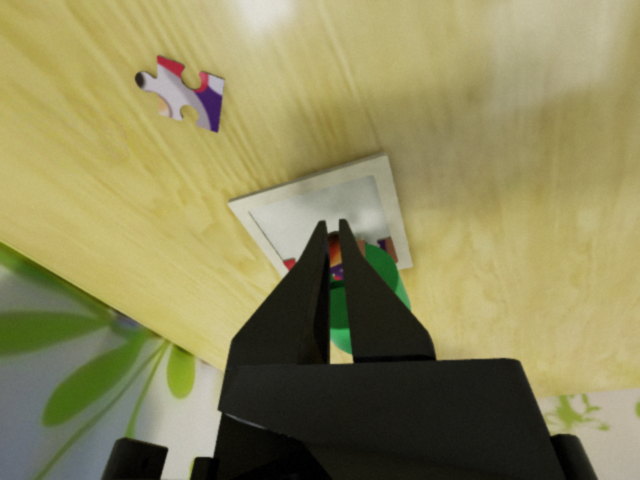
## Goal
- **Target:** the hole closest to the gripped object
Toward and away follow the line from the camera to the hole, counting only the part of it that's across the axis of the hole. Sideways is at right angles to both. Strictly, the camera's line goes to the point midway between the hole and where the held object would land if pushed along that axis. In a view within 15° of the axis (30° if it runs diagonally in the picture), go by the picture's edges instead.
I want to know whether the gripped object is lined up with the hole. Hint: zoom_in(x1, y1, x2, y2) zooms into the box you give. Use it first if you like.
zoom_in(260, 190, 390, 320)
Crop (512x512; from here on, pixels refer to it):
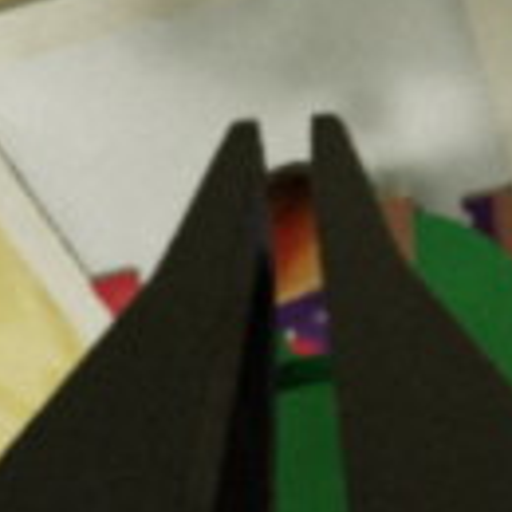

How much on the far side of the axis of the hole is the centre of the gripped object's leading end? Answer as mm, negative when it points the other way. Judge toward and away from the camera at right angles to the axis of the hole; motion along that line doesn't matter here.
-4.6

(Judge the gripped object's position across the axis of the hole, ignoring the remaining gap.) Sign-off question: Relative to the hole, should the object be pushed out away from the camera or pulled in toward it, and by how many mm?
Out away from the camera, 4.6 mm

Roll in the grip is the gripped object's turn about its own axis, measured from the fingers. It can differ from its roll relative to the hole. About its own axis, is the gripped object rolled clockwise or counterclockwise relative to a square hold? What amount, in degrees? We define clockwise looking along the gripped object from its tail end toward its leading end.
9.5 degrees counterclockwise

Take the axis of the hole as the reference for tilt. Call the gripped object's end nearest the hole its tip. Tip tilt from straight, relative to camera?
16.2° away from the camera.

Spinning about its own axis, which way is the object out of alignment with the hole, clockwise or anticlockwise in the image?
It's out anticlockwise.

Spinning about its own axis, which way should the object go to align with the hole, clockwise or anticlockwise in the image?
It should go clockwise.
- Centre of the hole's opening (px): [344, 362]
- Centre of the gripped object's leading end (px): [321, 348]
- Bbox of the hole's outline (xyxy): [251, 325, 444, 398]
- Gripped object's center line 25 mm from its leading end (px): [308, 270]
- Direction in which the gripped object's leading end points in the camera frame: [0.13, 0.54, 0.83]
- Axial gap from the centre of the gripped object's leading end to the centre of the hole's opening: 11.6 mm
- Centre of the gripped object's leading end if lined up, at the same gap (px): [319, 322]
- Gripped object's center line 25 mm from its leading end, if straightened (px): [260, 251]
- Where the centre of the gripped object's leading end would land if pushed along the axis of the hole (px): [345, 387]
